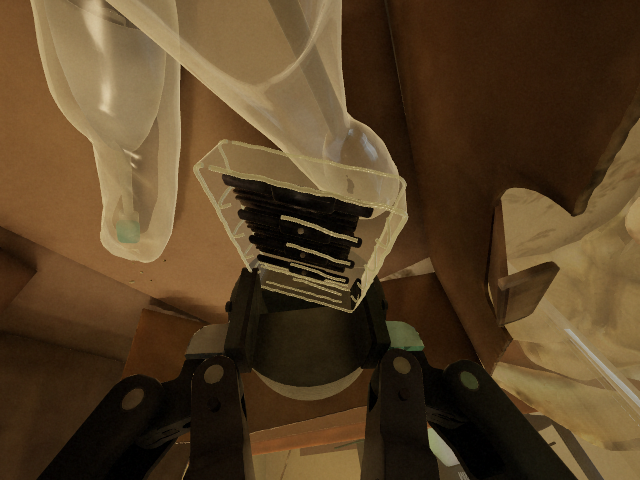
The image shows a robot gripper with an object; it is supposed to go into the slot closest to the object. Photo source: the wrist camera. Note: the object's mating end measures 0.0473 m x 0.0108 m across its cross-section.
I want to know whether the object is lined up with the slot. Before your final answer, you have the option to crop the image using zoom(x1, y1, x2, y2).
zoom(210, 70, 500, 360)
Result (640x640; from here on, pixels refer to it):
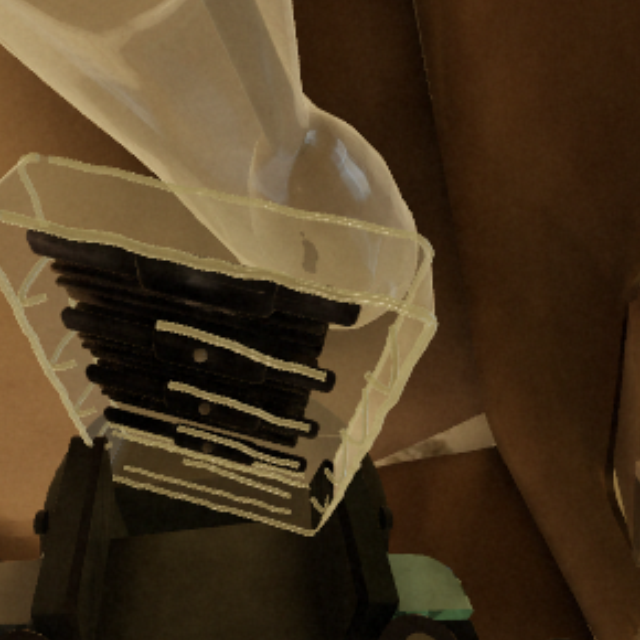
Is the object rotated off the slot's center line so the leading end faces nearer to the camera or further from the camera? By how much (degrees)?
Further, 9.6°
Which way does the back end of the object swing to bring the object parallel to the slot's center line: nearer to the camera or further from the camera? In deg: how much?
Further, 9.6°
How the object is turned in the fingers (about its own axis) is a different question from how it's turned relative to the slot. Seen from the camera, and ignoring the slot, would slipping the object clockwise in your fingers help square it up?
No
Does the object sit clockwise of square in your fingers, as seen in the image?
Yes
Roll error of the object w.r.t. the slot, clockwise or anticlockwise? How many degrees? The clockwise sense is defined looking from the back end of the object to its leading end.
Clockwise, 22.1°
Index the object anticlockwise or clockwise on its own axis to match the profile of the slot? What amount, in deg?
Anticlockwise, 22.1°
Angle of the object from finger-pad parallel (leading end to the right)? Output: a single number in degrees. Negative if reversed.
+3.4
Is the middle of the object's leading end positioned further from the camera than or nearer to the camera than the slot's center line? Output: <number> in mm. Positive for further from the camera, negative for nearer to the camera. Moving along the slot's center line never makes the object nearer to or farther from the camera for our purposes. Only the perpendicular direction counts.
0
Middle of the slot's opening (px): (215, 501)
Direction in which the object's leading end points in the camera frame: [-0.03, 0.51, 0.86]
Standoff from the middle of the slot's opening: 7 mm
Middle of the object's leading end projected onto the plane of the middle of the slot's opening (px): (217, 501)
